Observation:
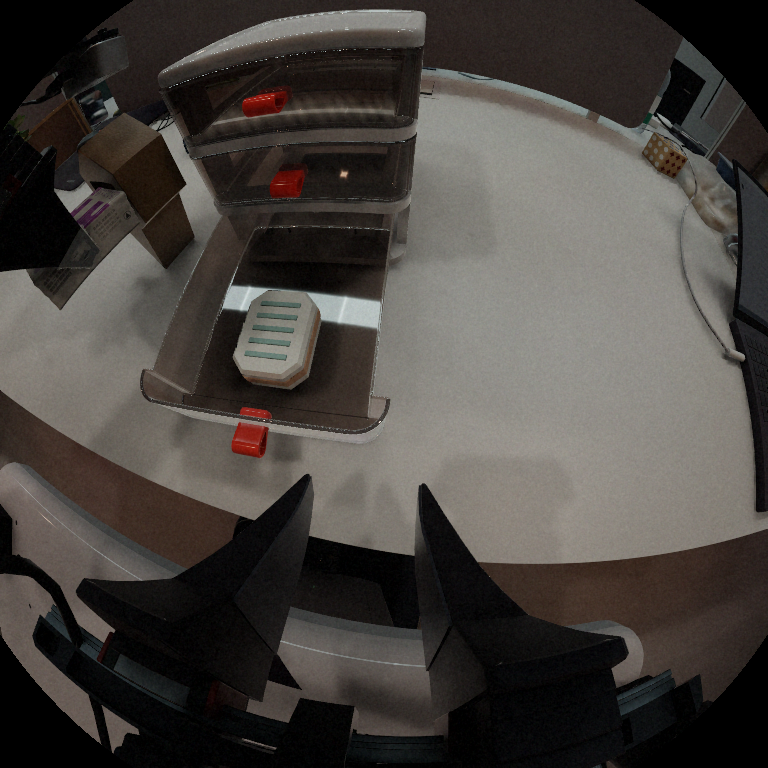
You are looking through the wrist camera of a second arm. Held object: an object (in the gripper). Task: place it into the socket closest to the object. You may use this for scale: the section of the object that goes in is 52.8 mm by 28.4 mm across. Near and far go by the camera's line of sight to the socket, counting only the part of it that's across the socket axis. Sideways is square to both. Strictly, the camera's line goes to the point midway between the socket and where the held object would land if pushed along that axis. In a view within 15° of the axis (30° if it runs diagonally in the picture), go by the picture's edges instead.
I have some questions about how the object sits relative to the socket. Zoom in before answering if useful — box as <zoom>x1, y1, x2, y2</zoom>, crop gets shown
<zoom>20, 180, 200, 360</zoom>
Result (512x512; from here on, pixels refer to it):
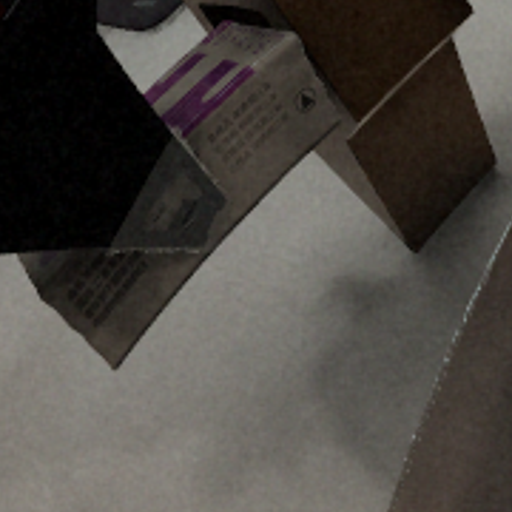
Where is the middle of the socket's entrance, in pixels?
(252, 44)
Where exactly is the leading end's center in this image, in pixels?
(281, 64)
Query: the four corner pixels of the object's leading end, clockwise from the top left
(224, 16), (298, 28), (348, 119), (267, 93)
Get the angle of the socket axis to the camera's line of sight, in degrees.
78
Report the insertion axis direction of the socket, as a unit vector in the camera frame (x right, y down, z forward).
[0.48, -0.83, 0.29]
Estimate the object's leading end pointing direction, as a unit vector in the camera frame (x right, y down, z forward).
[0.47, -0.80, 0.38]
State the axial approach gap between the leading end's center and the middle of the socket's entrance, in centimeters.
0.15
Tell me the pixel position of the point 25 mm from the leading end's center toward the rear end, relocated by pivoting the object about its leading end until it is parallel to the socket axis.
(209, 142)
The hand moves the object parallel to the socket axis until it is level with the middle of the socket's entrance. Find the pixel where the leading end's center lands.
(285, 59)
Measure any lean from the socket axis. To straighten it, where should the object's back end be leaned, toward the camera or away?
It should be leaned away from the camera.
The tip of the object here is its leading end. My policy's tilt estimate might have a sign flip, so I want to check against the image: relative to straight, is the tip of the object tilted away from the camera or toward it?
The tip is tilted away from the camera.
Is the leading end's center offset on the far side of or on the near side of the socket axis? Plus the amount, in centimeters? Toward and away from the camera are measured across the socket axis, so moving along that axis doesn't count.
Unclear from this view: somewhere between 2.00 cm to the near side and 0.60 cm to the near side. A closer look or another angle would help.
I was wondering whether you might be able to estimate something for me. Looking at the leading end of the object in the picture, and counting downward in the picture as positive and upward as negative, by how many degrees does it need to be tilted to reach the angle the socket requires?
-5°
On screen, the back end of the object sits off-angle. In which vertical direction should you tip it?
Down
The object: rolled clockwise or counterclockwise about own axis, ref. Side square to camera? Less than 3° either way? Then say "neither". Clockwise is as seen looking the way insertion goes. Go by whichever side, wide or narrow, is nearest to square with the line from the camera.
Clockwise
